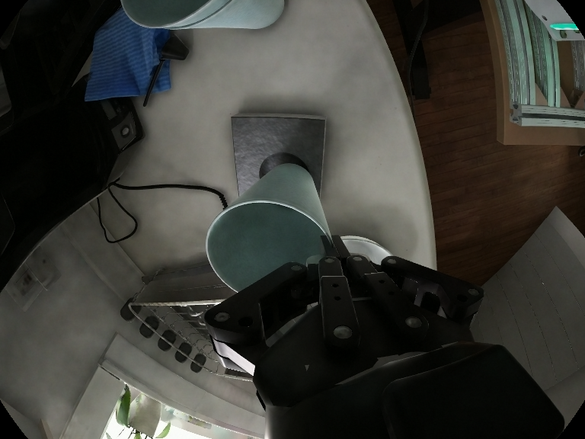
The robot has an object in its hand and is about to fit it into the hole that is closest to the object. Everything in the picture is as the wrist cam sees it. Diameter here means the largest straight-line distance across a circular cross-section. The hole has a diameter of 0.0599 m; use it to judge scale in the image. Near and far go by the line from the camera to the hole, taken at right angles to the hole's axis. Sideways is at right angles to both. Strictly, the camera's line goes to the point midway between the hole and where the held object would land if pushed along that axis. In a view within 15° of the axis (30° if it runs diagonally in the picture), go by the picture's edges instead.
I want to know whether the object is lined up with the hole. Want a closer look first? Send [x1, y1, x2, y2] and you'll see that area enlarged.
[210, 100, 410, 300]
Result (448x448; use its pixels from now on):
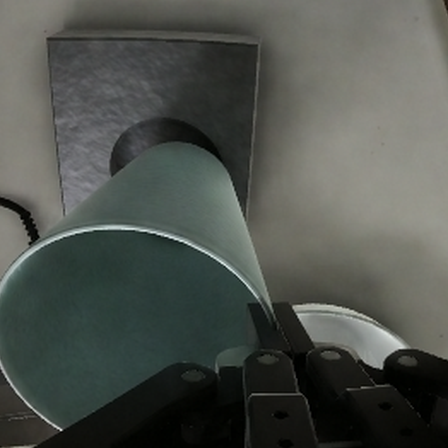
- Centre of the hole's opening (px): [166, 173]
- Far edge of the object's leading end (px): [156, 237]
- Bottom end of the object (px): [178, 193]
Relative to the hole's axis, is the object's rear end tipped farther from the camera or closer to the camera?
Closer
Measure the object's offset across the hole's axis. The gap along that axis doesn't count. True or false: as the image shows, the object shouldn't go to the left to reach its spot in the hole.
False
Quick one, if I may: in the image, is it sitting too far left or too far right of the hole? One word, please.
right
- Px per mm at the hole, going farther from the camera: 1.7
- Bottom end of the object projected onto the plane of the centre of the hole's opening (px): [180, 189]
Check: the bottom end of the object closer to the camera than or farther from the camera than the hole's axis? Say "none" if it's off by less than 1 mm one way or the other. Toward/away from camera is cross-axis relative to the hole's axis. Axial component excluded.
Farther
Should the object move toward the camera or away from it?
toward
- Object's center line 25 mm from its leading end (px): [172, 213]
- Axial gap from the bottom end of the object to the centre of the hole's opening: 5 mm
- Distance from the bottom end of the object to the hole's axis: 11 mm
